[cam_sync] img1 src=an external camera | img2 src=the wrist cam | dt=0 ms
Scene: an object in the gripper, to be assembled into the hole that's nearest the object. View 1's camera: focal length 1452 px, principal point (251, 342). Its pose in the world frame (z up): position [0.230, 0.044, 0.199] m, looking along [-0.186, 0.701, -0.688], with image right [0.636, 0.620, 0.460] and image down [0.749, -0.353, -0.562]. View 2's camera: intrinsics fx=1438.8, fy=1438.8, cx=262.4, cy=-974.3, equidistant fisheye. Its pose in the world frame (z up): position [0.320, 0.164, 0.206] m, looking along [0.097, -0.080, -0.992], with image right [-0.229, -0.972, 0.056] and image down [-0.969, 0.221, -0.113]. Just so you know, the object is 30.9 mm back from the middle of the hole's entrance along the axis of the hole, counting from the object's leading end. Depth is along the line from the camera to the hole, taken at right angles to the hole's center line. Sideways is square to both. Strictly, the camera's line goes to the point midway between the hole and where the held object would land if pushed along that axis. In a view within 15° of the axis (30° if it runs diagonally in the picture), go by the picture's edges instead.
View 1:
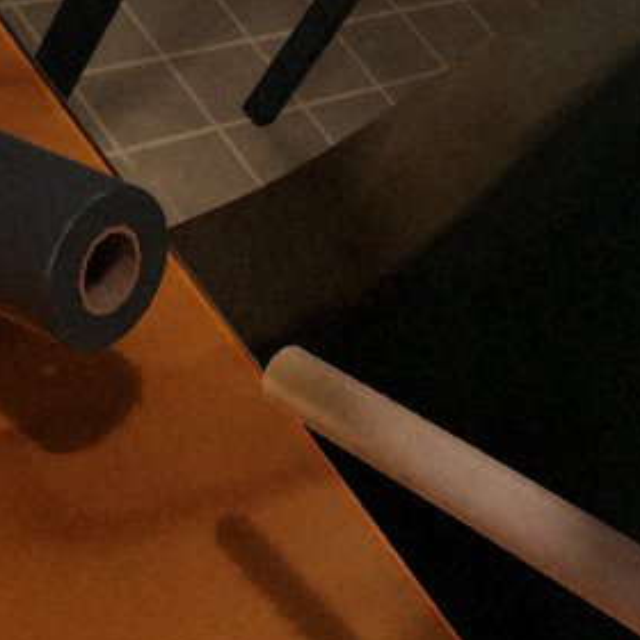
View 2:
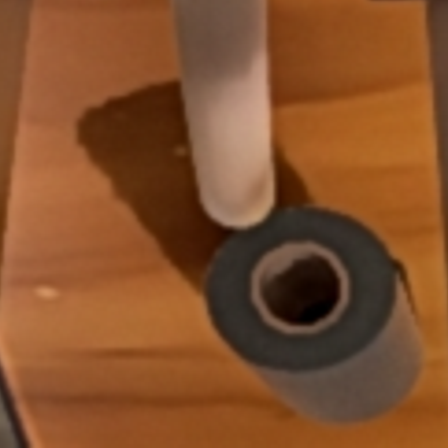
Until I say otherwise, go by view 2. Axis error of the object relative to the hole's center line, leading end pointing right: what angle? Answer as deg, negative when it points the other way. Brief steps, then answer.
Leading end at (237, 195)
50 mm back along its center line: (223, 42)
If it were straight, that would be at (148, 44)
The difference has a component of 65.4 px right
At about 10.53 px/mm, that's 65.4 / 10.53 = 6.2 mm
Its back end leans asin(6.2 / 50) = 7° that way, so its leading end points left
Final answer: -7
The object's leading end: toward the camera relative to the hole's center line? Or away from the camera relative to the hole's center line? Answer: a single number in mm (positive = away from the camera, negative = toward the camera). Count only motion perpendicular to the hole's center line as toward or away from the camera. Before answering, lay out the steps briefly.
View 2: leading end at (237, 195), hole at (300, 287)
View 1: leading end at (281, 373), hole at (110, 270)
Let g be the gap along the axis, d the offset away from view 2's camera, and s the offset to the right in view 2
s ≈ -0.6 mm
In view 2 it looks 14.3 mm out along the axis: 0.27 g + 0.96 d = 14.3
In view 1 it looks 27.6 mm out along the axis: 0.79 g + 0.49 d - 0.37 s = 27.6
Solving: g = 30.8 mm, d = 6.2 mm
Final answer: 6.2
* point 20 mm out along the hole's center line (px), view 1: (213, 317)
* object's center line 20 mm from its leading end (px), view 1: (387, 434)
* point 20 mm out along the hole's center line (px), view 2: (278, 252)
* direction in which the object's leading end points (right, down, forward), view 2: [0.01, 0.90, 0.43]
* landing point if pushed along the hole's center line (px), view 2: (275, 256)
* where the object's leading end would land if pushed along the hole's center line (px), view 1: (121, 298)
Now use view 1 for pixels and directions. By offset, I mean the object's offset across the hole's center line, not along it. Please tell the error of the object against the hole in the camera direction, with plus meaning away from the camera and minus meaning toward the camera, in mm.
+5.2 mm
